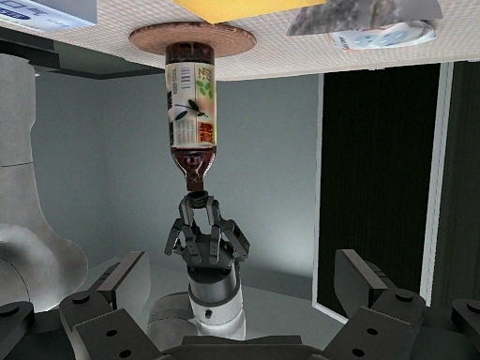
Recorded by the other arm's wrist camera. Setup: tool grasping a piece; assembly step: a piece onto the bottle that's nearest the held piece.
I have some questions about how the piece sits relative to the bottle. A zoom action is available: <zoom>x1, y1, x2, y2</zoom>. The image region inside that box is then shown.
<zoom>150, 150, 250, 250</zoom>
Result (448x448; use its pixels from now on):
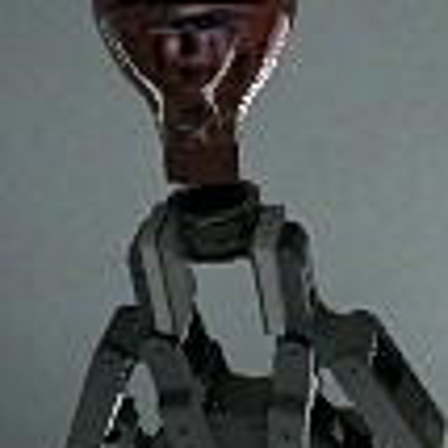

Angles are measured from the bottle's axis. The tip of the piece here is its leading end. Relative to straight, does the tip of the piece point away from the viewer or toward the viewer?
toward

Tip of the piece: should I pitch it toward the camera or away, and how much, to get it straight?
Away, 12°

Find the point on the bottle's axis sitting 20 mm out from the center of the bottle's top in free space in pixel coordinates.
(204,240)

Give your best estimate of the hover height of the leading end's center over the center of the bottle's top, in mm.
6.6

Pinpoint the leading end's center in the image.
(213,197)

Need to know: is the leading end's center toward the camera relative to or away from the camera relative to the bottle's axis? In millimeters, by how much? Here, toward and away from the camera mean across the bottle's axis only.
Hard to tell from this view: probably between 21.0 mm toward and 6.0 mm away. I'd look again from closer, or from another side.

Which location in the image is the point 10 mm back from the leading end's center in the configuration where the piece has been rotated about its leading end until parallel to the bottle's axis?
(214,228)

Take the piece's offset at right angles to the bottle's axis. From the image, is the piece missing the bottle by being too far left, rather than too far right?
No

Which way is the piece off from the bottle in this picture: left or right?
right

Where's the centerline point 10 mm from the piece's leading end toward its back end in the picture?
(217,226)

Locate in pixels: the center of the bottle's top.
(201,177)

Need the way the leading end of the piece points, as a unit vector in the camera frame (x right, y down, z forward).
[-0.07, -0.92, -0.38]

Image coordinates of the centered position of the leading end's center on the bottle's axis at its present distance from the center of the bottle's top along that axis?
(202,198)
